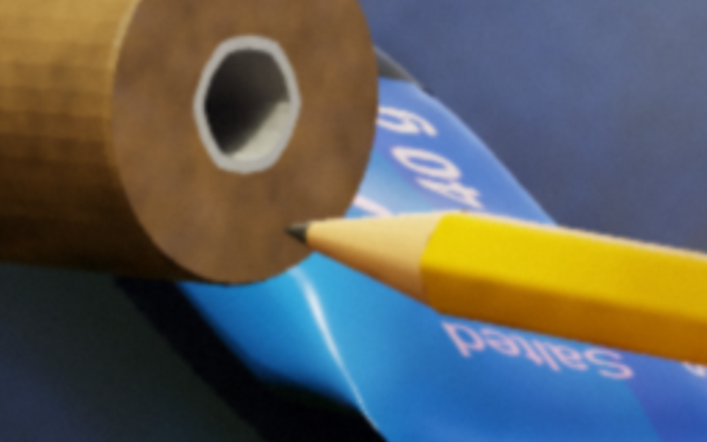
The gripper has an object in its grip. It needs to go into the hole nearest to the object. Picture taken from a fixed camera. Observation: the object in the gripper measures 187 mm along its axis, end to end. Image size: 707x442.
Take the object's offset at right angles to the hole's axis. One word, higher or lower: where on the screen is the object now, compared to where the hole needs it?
lower

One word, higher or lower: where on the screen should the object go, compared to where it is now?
higher

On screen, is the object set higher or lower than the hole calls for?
lower

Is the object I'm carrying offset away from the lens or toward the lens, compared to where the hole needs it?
It's offset toward the lens.

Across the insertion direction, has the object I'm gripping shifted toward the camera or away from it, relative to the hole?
It has shifted toward the camera.

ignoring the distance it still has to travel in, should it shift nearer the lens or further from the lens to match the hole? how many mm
further from the lens, 4 mm

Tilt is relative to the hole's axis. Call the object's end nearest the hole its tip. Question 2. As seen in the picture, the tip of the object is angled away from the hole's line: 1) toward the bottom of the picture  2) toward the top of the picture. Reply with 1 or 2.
2

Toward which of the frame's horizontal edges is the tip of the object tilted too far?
Toward the top edge
